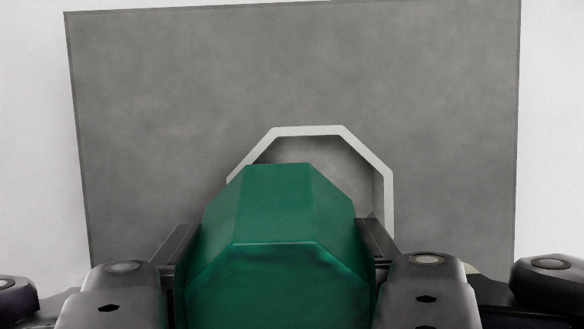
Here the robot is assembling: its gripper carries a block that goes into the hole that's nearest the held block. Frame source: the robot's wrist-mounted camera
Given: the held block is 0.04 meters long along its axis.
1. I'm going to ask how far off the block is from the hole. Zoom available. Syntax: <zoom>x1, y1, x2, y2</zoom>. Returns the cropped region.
<zoom>90, 9, 410, 329</zoom>
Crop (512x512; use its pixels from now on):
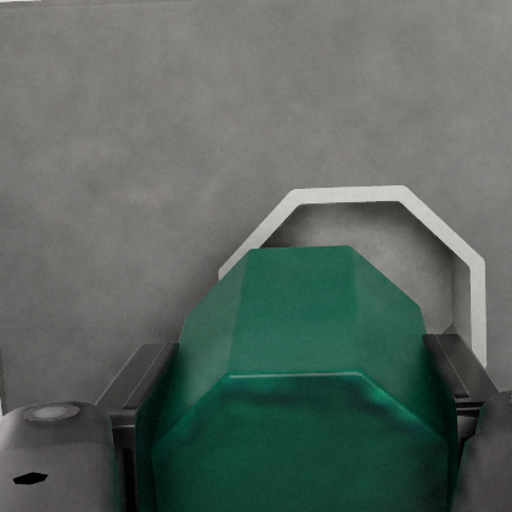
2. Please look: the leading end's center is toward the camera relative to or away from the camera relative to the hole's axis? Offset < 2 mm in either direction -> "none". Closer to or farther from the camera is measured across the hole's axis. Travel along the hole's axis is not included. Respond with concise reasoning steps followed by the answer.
Leading end at (305, 353), hole at (352, 320)
Gap along the axis ≈ 5.0 mm
Pushed straight in, it lands at (305, 344)
Its miss has a component of 22.2 px away from the camera
Scale that way ≈ 5.89 px/mm
Offset = 22.2 / 5.89 = 3.8 mm
Answer: Away
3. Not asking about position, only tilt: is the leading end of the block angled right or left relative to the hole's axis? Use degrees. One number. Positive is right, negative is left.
+1
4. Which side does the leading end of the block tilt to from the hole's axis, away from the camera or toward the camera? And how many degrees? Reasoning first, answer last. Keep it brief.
Leading end at (305, 353)
30 mm back along its center line: (302, 463)
If it were straight, that would be at (303, 421)
The difference has a component of 42.8 px away from the camera
At about 7.25 px/mm, that's 42.8 / 7.25 = 5.9 mm
Its rear end leans asin(5.9 / 30) = 11° that way, so its leading end points toward the camera
Answer: 11° toward
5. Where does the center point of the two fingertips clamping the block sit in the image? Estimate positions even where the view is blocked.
(304, 408)
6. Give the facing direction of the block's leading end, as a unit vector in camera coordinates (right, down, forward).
[0.00, -0.38, 0.93]
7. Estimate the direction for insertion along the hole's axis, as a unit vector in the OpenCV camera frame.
[-0.01, -0.19, 0.98]
